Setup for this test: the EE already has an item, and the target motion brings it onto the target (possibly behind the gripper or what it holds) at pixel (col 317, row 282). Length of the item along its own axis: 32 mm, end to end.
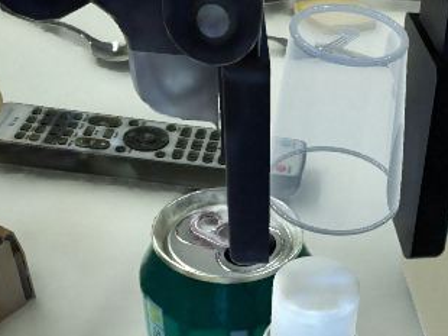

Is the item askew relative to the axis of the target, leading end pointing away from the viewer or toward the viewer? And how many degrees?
Away, 4°
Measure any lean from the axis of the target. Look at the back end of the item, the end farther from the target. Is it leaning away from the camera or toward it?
Toward it
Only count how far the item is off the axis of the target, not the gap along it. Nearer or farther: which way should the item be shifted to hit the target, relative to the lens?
Nearer
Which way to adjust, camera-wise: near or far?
Near.
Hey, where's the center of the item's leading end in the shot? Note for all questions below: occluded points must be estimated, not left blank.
[332, 190]
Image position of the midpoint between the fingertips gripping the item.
[335, 231]
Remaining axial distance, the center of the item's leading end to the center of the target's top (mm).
20.1 mm
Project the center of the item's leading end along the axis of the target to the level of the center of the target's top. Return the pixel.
[324, 272]
